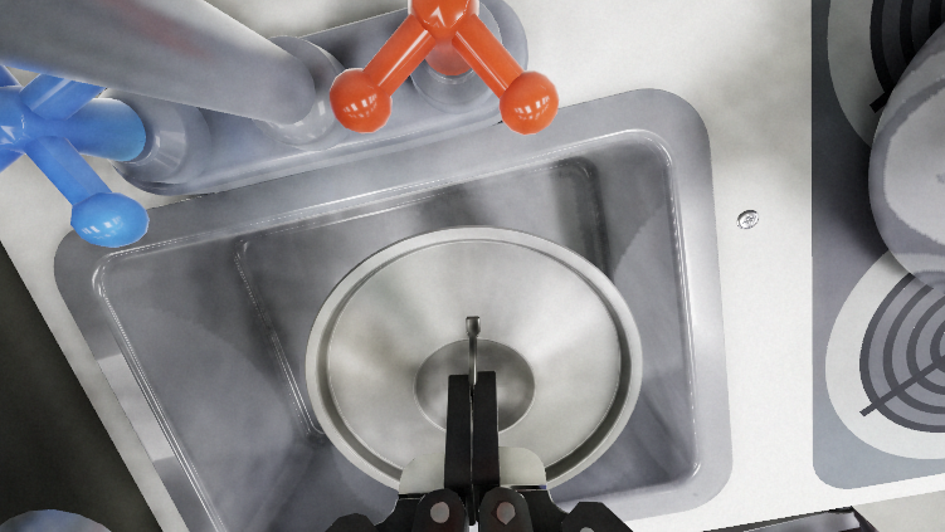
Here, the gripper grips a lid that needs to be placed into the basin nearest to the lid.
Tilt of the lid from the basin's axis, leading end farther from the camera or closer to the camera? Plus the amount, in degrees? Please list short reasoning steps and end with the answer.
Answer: If it were straight, the lid would be seen about 32° from end-on
It's seen about 38° from end-on
Its rear end leans 38 - 32 = 6° farther from the camera, so its leading end points closer to the camera
=> Closer, 6°
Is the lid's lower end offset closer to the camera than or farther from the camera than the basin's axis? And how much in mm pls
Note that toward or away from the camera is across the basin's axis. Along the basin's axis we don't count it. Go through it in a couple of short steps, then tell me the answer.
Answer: Leading end at (475, 373), basin at (416, 381)
Gap along the axis ≈ 11.0 mm
Pushed straight in, it lands at (475, 358)
Its miss has a component of 31.4 px closer to the camera
Scale that way ≈ 2.13 px/mm
Offset = 31.4 / 2.13 = 14.7 mm
=> Closer, 14.7 mm
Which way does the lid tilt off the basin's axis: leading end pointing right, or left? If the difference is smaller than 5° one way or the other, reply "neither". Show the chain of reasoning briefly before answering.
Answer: Leading end at (475, 373)
10 mm back along its center line: (475, 391)
If it were straight, that would be at (474, 388)
The difference has a component of 1.1 px right
At about 2.77 px/mm, that's 1.1 / 2.77 = 0.4 mm
Its rear end leans asin(0.4 / 10) = 2° that way, so its leading end points left
=> neither
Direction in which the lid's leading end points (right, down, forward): [-0.02, -0.35, 0.94]
